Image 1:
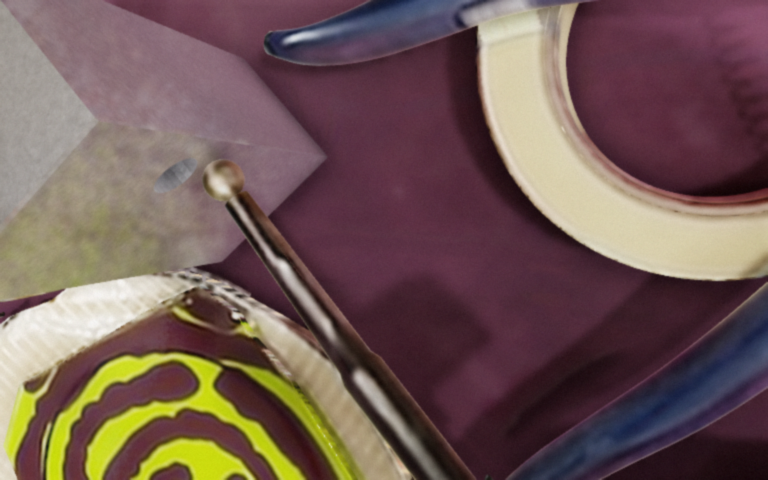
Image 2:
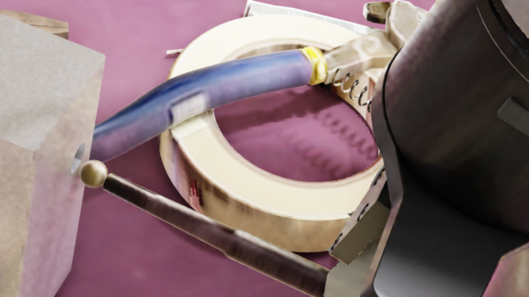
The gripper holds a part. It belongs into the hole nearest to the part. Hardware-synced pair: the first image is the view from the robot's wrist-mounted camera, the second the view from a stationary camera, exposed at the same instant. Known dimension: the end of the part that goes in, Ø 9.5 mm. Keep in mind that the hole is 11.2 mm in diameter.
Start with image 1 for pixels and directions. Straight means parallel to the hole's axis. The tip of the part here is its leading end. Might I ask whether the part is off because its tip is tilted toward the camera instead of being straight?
Yes
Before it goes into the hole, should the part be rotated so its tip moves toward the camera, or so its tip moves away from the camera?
It should be rotated so its tip moves away from the camera.
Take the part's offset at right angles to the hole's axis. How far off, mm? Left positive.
-7.7 mm
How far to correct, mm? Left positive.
7.7 mm
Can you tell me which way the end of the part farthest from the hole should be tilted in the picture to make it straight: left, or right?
Right
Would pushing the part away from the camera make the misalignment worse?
Yes
